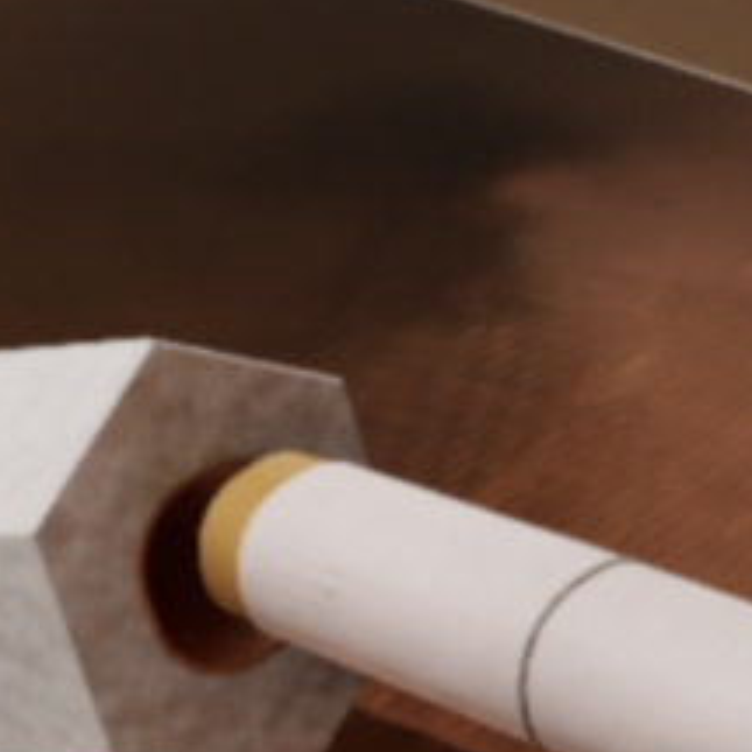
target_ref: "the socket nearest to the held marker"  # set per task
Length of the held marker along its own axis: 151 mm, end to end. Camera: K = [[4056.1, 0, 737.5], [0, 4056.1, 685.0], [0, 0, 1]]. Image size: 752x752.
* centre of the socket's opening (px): [231, 567]
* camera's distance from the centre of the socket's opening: 33.5 cm
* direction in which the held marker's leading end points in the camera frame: [-0.77, -0.29, 0.57]
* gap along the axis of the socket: 0.59 cm
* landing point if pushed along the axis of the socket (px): [213, 530]

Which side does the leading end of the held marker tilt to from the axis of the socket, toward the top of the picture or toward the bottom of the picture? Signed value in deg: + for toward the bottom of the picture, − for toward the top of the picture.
-17

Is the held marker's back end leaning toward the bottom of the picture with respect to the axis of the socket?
yes

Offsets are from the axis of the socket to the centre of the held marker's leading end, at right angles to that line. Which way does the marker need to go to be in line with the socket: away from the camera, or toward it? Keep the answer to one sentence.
It needs to go away from the camera.

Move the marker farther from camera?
Yes

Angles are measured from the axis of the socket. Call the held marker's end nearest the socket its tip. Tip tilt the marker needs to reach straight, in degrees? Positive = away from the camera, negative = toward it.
+8°

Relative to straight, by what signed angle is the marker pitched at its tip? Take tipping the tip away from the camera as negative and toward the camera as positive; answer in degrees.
+8°
